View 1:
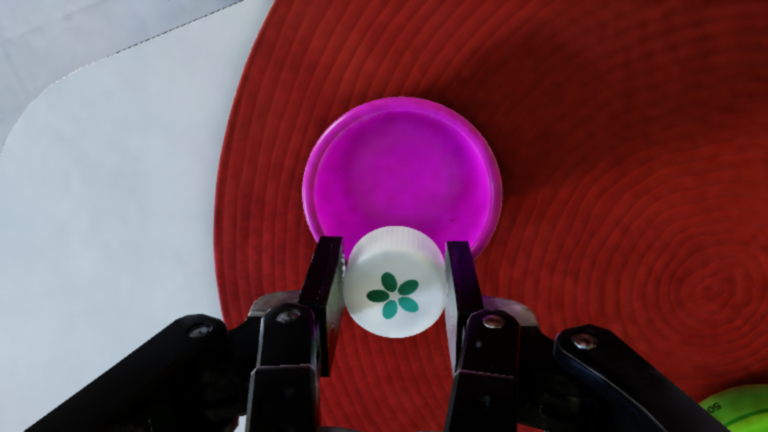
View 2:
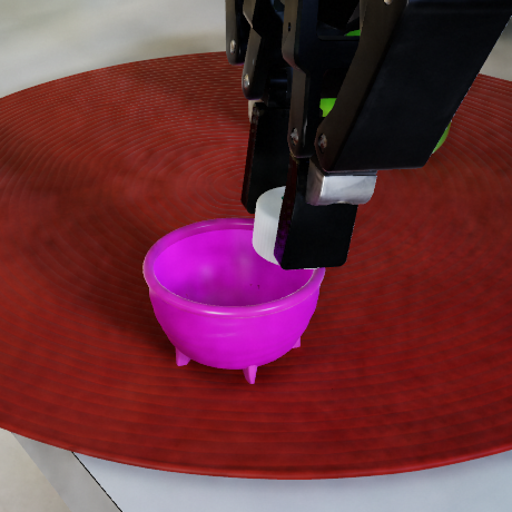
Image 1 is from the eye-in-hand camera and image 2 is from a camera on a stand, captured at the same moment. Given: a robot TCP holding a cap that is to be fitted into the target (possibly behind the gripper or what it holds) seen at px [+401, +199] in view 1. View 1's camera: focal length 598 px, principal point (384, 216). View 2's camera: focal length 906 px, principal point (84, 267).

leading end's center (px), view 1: (396, 268)
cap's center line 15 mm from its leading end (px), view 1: (394, 294)
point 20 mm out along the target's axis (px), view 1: (400, 222)
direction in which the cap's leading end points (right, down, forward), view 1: [0.04, -0.40, 0.92]
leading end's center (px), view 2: (297, 247)
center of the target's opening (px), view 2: (232, 259)
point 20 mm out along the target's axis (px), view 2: (232, 206)
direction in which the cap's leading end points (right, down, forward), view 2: [0.01, 0.86, 0.52]
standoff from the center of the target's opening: 2 mm
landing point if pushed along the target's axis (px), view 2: (297, 251)
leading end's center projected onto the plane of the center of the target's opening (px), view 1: (396, 266)
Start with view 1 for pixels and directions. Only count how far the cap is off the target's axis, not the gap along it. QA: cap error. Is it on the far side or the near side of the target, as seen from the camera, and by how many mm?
Far side, 22 mm
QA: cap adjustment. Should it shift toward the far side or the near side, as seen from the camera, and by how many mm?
Near side, 22 mm
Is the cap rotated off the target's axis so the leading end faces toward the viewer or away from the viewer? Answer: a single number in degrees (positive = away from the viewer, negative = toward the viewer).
-5
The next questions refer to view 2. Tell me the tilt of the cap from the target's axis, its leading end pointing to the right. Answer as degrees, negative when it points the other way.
-4
